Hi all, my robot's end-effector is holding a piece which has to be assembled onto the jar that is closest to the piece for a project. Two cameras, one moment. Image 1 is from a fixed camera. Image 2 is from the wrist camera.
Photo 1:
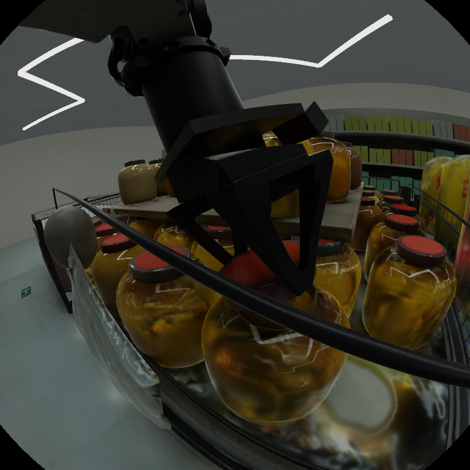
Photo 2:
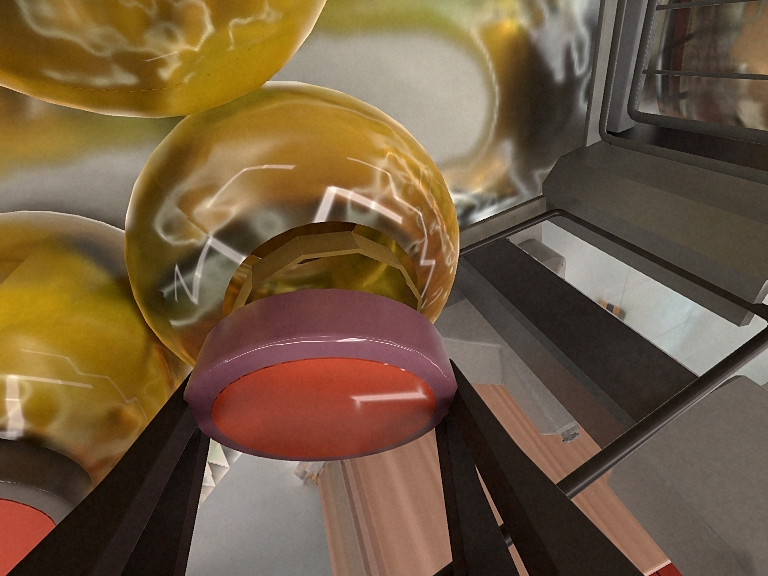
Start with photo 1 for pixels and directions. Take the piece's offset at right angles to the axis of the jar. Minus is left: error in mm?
-6.6 mm
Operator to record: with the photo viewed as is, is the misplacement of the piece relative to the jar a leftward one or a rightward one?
Leftward
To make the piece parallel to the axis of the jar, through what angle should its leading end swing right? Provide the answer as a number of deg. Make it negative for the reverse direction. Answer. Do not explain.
-16
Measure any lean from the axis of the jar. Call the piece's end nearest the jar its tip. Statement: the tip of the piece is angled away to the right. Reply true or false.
true
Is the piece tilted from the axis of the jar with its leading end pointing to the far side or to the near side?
near side
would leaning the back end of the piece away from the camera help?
no
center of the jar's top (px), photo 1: (277, 290)
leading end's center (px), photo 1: (268, 278)
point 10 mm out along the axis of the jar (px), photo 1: (277, 279)
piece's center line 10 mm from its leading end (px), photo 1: (264, 266)
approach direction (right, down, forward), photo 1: [0.09, 0.94, 0.32]
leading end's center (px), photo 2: (329, 371)
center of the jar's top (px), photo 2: (334, 332)
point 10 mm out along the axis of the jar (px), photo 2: (341, 354)
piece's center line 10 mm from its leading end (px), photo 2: (329, 401)
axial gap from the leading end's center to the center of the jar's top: 11.0 mm
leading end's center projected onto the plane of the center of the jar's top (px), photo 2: (323, 346)
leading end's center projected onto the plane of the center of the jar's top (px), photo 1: (268, 290)
